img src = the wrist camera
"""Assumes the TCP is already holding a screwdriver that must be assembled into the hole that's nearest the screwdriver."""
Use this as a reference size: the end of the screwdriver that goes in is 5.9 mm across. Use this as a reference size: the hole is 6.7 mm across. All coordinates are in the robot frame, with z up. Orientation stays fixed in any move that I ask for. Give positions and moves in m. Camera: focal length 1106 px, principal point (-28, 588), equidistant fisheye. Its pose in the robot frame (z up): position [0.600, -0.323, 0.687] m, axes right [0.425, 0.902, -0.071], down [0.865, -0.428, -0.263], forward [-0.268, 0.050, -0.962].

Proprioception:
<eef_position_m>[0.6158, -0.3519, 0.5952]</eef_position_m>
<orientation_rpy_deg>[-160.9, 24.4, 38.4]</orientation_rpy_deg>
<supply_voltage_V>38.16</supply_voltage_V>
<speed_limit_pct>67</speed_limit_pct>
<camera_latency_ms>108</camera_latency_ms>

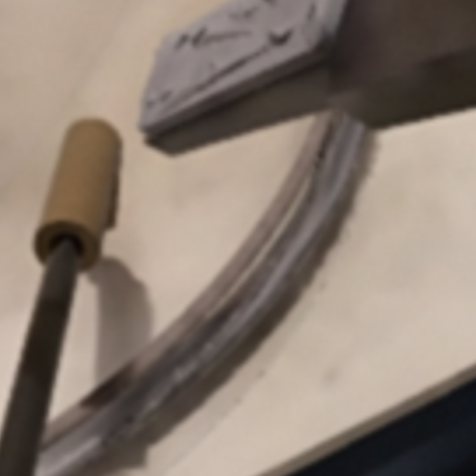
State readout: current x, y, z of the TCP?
[0.6158, -0.3519, 0.5952]

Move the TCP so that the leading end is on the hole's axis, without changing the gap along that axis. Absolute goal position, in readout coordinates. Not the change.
[0.6162, -0.3526, 0.5934]
